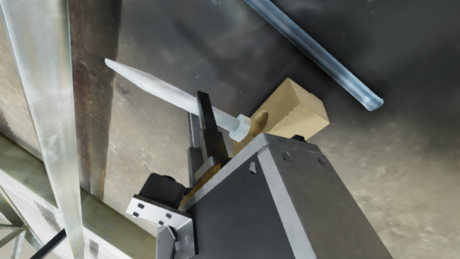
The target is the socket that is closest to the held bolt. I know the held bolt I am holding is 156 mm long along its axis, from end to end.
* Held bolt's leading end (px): [244, 130]
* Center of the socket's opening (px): [257, 123]
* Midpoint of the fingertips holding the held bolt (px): [197, 102]
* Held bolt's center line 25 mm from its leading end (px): [227, 121]
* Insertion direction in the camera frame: [0.85, 0.43, 0.32]
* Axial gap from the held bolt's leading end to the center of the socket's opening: 12.3 mm
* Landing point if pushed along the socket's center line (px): [252, 134]

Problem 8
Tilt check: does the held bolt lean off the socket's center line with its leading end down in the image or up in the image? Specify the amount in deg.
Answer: 1 degree up
